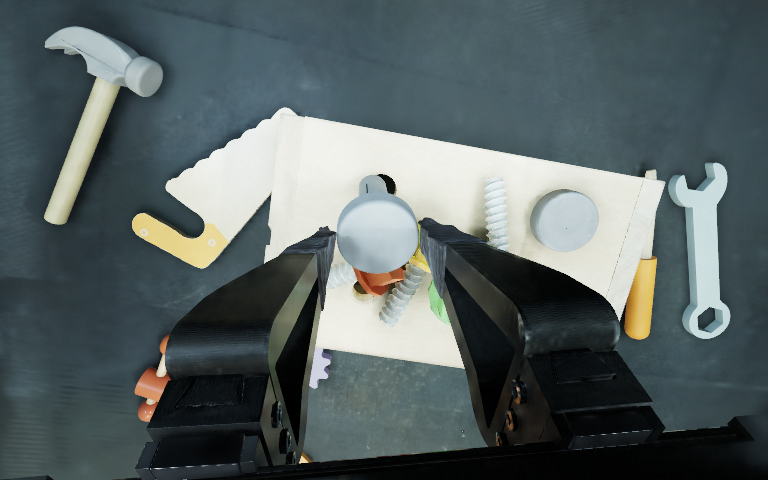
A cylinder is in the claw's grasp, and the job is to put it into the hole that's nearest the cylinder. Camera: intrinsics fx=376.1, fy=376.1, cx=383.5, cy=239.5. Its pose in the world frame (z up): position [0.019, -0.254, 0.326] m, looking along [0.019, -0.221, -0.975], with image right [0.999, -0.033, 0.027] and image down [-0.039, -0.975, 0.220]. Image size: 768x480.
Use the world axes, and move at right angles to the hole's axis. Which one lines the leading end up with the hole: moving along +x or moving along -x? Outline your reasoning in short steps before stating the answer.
Move right ≈ 4.7 mm, along [1.00, -0.03, 0.00]
Move toward the bottom of the picture ≈ 1.4 mm, along [-0.03, -1.00, 0.00]
x: 4.7 × 1.0 + 1.4 × -0.03 = 4.7 mm
Answer: +x
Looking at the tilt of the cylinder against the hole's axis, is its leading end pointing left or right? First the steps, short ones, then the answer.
Leading end at (372, 187)
50 mm back along its center line: (377, 234)
If it were straight, that would be at (371, 198)
The difference has a component of 5.7 px right
At about 2.56 px/mm, that's 5.7 / 2.56 = 2.2 mm
Its tail end leans asin(2.2 / 50) = 3° that way, so its leading end points left
Answer: left
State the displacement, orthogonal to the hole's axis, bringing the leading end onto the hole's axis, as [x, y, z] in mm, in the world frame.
[4.7, -1.6, 0.0]
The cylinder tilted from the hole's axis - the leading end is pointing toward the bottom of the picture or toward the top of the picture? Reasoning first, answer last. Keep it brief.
Leading end at (372, 187)
50 mm back along its center line: (377, 234)
If it were straight, that would be at (371, 198)
The difference has a component of 37.0 px toward the bottom of the picture
At about 2.53 px/mm, that's 37.0 / 2.53 = 14.6 mm
Its tail end leans asin(14.6 / 50) = 17° that way, so its leading end points toward the top of the picture
Answer: up
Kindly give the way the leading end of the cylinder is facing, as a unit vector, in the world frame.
[-0.03, 0.29, -0.96]
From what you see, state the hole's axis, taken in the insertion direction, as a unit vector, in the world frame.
[0.00, 0.00, -1.00]
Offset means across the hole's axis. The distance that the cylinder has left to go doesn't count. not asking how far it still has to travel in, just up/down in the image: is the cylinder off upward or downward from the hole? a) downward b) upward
b
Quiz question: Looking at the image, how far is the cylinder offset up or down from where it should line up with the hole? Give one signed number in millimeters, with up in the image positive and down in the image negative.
+1.4 mm
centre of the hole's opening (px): (381, 189)
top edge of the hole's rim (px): (381, 173)
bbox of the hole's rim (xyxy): [365, 173, 396, 204]
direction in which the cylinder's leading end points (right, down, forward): [-0.07, -0.50, 0.87]
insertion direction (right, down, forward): [-0.03, -0.22, 0.98]
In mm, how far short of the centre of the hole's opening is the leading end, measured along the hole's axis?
Can't tell exactly from nearly end-on: probably 0 to 14 mm. A side view would help.
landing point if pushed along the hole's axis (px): (372, 186)
